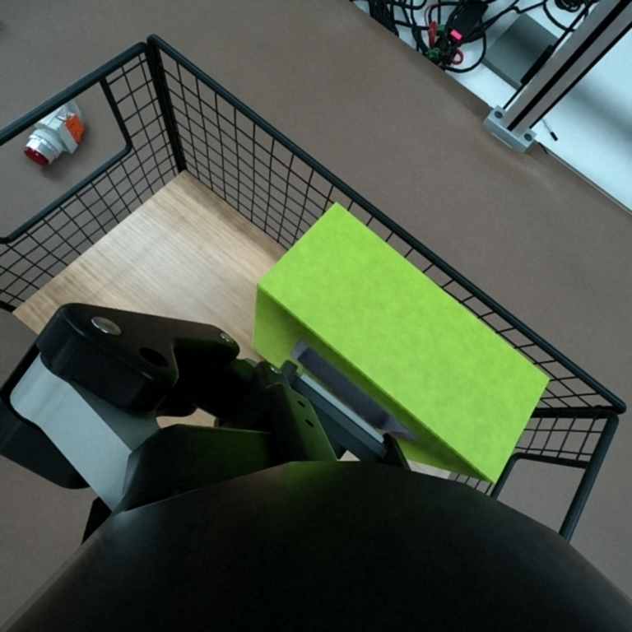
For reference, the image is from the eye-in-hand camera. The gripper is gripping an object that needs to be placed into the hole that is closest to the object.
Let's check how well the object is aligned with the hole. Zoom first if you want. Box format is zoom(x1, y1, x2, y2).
zoom(210, 260, 440, 490)
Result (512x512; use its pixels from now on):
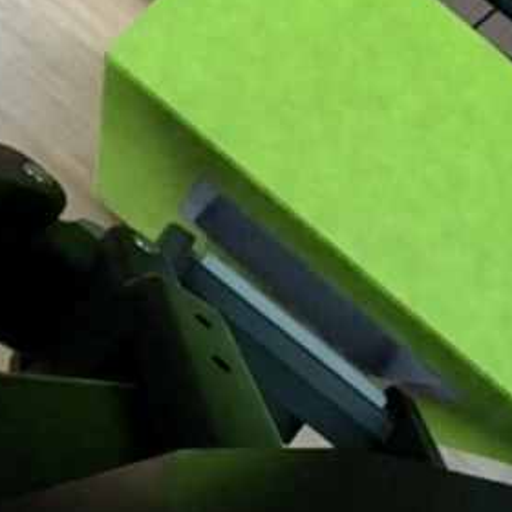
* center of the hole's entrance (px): (305, 295)
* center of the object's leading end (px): (290, 314)
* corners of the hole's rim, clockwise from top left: (218, 193), (446, 386), (376, 378), (192, 221)
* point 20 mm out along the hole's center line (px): (244, 376)
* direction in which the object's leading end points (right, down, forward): [0.62, -0.77, 0.12]
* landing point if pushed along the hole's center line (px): (302, 298)
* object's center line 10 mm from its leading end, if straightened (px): (260, 354)

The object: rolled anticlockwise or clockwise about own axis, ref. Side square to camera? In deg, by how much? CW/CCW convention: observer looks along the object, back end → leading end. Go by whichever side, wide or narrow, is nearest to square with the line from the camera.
clockwise, 11.6 degrees

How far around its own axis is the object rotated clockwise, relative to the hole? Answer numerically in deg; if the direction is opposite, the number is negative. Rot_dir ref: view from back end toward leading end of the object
+1.4

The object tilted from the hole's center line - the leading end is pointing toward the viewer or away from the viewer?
toward

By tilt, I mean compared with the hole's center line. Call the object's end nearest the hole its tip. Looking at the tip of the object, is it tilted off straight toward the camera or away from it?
Toward

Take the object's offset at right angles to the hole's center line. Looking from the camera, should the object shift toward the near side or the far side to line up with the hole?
Near side

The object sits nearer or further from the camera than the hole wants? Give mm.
Further, 4.2 mm.

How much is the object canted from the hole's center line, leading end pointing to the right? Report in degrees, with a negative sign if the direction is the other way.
+0.6
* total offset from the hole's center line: 4.2 mm
